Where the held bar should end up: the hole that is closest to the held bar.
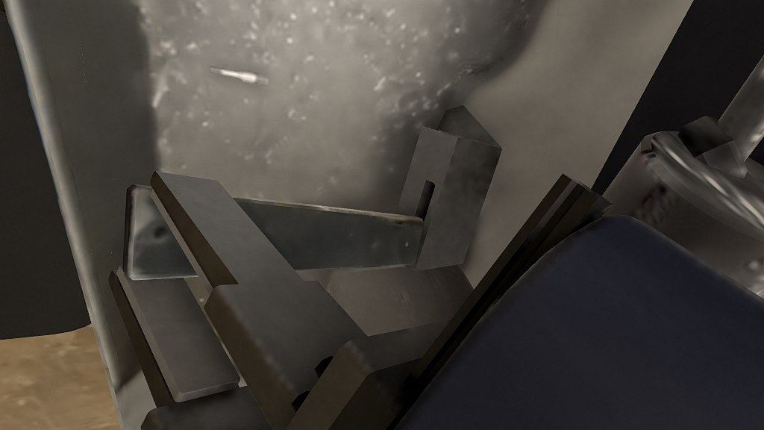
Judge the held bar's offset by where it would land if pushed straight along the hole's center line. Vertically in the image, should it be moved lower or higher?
Higher

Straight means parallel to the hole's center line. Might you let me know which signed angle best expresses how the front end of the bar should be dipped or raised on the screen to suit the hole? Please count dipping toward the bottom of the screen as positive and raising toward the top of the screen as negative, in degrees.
-3°

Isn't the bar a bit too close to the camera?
No

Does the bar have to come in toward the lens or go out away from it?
in

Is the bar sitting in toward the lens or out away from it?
out

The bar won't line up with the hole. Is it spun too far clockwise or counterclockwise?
It's spun 8° too far counterclockwise.

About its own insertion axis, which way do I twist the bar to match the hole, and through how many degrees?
Clockwise, through 8 degrees.

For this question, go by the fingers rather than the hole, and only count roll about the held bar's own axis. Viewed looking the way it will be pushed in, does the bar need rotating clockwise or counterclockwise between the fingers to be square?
clockwise

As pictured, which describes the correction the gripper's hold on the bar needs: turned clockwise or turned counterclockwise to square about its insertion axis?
It needs to be turned clockwise.

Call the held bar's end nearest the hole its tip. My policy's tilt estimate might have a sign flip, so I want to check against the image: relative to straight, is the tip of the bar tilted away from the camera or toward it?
The tip is tilted toward the camera.

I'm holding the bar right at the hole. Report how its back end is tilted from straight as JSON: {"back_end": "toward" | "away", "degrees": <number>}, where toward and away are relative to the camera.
{"back_end": "away", "degrees": 4}
